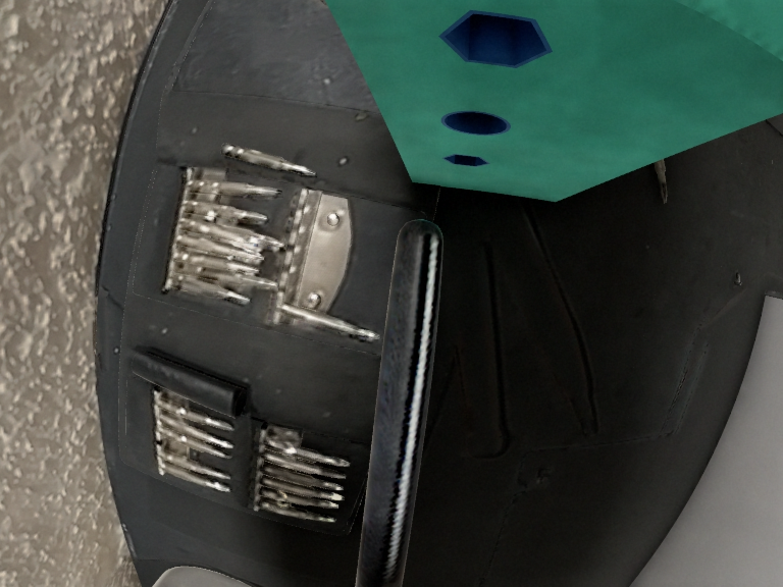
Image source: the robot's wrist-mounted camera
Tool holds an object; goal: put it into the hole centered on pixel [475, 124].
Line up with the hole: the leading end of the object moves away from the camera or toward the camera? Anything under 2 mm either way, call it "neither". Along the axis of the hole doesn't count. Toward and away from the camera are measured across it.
Away

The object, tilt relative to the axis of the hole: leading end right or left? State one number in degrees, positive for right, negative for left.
-1

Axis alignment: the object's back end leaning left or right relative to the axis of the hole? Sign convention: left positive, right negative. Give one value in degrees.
-1

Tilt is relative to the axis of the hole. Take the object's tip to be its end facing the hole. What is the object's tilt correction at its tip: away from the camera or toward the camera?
The tip needs 6° toward the camera.

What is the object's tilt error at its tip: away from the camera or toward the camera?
The tip is off by 6° away from the camera.

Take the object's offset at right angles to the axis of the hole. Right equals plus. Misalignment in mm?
-5.8 mm

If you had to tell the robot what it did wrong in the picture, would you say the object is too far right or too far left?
I'd say it's too far left.
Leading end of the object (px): [422, 219]
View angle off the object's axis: 80°
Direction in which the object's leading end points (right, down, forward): [0.10, -0.99, -0.04]
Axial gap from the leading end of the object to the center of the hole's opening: 15.8 mm
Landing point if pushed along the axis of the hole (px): [434, 94]
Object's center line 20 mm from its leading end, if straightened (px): [404, 381]
